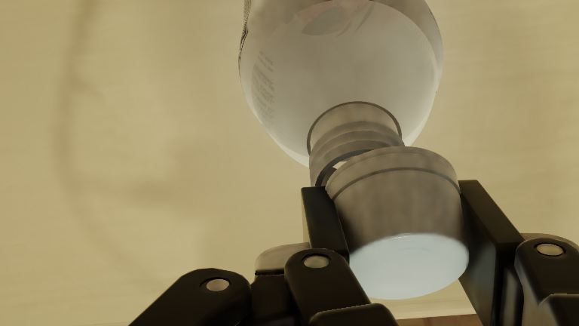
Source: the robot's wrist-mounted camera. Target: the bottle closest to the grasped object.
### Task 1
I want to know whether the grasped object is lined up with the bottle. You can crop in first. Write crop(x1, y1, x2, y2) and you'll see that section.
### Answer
crop(260, 30, 550, 320)
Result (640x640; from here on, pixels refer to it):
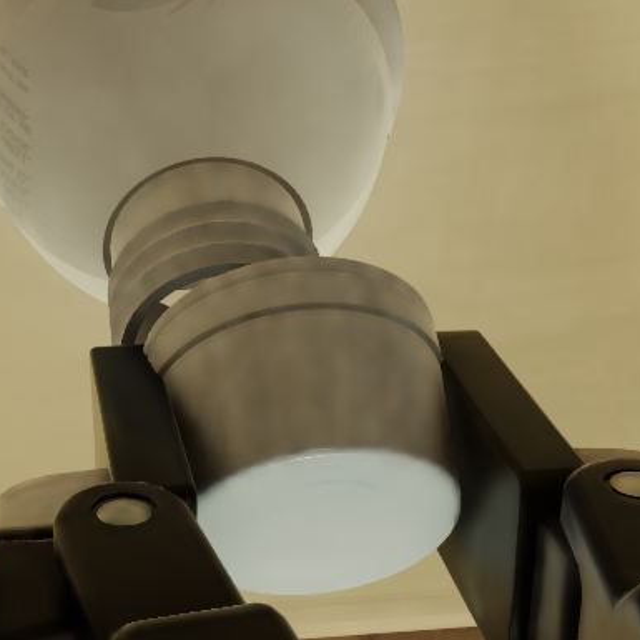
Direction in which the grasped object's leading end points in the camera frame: [-0.05, -0.77, 0.63]
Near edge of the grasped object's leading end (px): x=268, y=258
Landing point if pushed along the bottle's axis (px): x=279, y=321

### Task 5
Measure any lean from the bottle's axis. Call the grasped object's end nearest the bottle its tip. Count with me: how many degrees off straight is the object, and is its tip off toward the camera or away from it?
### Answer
13 degrees, toward the camera.
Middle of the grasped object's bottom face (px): x=286, y=349
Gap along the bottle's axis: 5.1 mm
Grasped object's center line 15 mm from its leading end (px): x=306, y=462
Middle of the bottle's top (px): x=226, y=350

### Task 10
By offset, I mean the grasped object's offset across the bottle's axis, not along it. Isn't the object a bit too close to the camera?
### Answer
Yes
